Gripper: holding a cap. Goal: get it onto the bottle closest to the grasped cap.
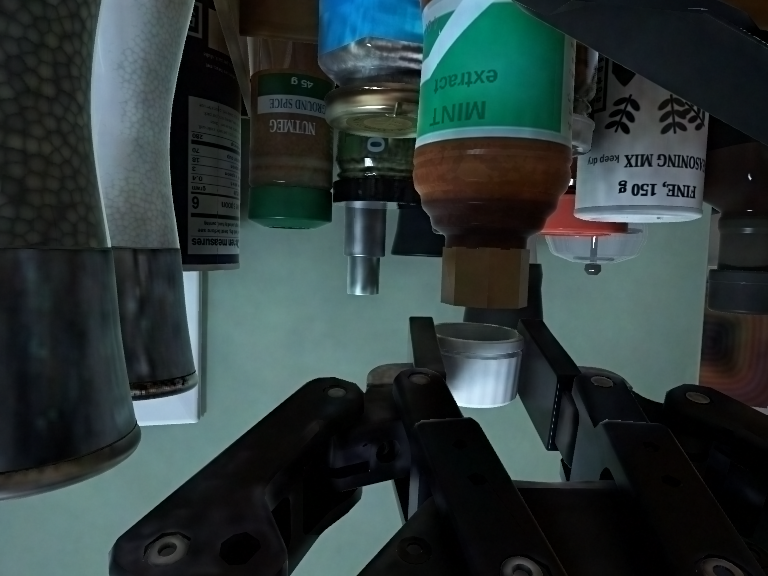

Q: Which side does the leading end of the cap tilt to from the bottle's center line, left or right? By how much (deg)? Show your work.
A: Leading end at [473, 331]
10 mm back along its center line: [471, 363]
If it were straight, that would be at [472, 364]
The difference has a component of 0.5 px left
At about 3.36 px/mm, that's 0.5 / 3.36 = 0.1 mm
Its tail end leans asin(0.1 / 10) = 1° that way, so its leading end points right
So: right, 1°
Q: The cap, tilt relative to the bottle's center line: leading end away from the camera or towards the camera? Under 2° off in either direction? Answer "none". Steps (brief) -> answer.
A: Leading end at [473, 331]
10 mm back along its center line: [471, 363]
If it were straight, that would be at [472, 364]
The difference has a component of 0.4 px away from the camera
At about 0.65 px/mm, that's 0.4 / 0.65 = 0.6 mm
Its tail end leans asin(0.6 / 10) = 3° that way, so its leading end points towards the camera
So: towards
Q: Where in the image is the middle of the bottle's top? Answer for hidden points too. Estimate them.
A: [483, 304]
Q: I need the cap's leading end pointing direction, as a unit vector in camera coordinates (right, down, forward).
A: [0.04, -0.99, -0.13]
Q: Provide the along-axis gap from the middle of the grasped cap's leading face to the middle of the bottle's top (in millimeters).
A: 8.7 mm
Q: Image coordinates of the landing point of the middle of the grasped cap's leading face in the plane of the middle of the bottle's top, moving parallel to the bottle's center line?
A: [475, 302]
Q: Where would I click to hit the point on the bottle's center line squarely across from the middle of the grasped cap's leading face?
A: [482, 333]
